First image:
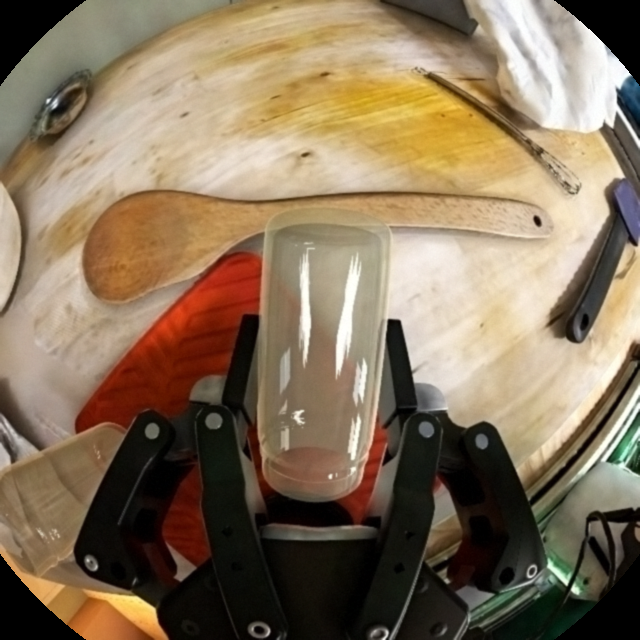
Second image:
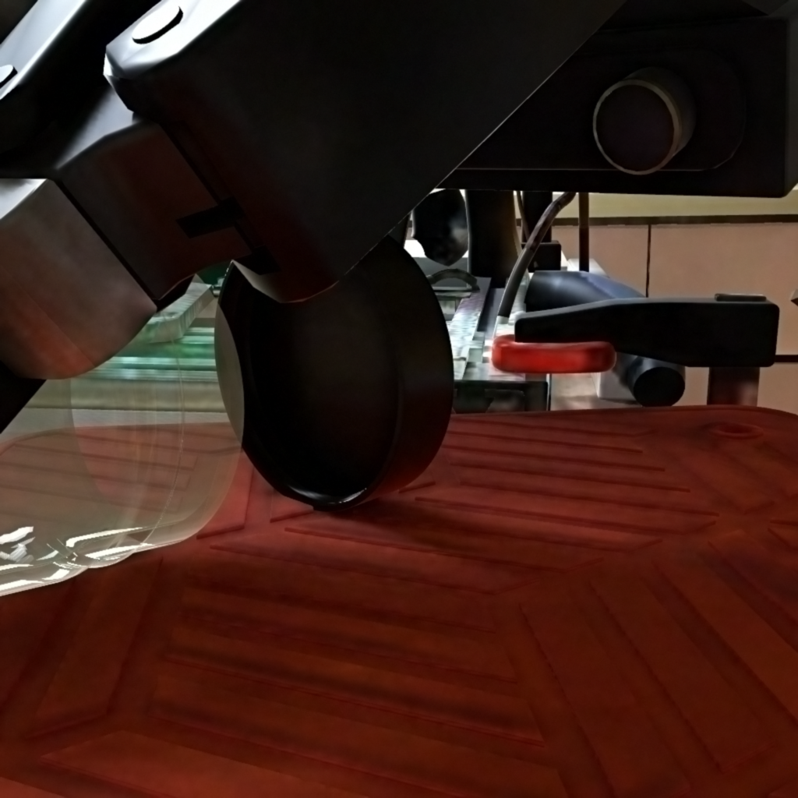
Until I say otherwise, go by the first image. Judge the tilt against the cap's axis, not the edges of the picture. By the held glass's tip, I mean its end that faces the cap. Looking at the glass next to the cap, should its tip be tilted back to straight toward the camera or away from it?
Its tip should be tilted back toward the camera.

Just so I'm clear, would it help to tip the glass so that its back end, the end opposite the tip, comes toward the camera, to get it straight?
No

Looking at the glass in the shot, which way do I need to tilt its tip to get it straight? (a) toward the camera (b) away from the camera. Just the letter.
a

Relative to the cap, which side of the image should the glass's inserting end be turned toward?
Left

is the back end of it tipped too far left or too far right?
left

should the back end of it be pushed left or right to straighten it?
right
